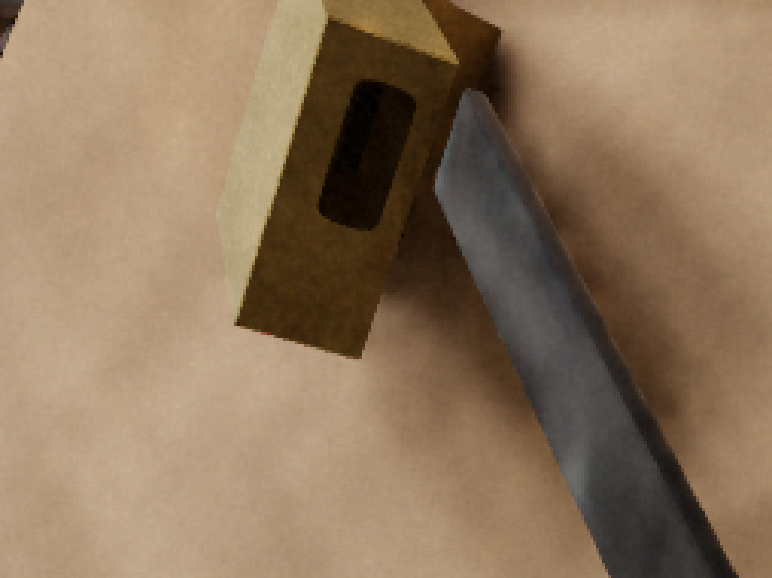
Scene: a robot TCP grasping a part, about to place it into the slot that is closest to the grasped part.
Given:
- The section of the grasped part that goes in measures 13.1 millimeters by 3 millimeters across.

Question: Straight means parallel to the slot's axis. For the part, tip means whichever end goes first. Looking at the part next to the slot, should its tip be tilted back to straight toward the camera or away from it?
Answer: Its tip should be tilted back away from the camera.
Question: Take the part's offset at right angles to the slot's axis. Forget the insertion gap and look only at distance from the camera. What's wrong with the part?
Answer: Too close to the camera.
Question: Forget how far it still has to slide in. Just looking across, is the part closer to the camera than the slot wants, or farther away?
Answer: closer
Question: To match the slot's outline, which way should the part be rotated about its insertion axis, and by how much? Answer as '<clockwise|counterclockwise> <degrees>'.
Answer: clockwise 4.4
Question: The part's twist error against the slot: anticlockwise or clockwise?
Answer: The twist error is anticlockwise.
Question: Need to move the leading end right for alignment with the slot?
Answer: No
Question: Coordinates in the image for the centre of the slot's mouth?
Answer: [366, 156]
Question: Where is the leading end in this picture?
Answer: [457, 140]
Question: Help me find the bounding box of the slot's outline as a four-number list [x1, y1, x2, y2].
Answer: [317, 80, 416, 230]
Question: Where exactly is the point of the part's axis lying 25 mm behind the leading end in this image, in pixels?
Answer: [515, 258]
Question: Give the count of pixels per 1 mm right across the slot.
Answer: 8.4
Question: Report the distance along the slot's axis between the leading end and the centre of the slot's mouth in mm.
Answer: 16 mm
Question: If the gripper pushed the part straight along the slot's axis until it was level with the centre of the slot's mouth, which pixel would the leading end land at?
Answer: [437, 101]
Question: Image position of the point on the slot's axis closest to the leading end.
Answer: [382, 198]
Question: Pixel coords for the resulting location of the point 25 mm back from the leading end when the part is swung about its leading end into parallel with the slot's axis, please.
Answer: [495, 210]
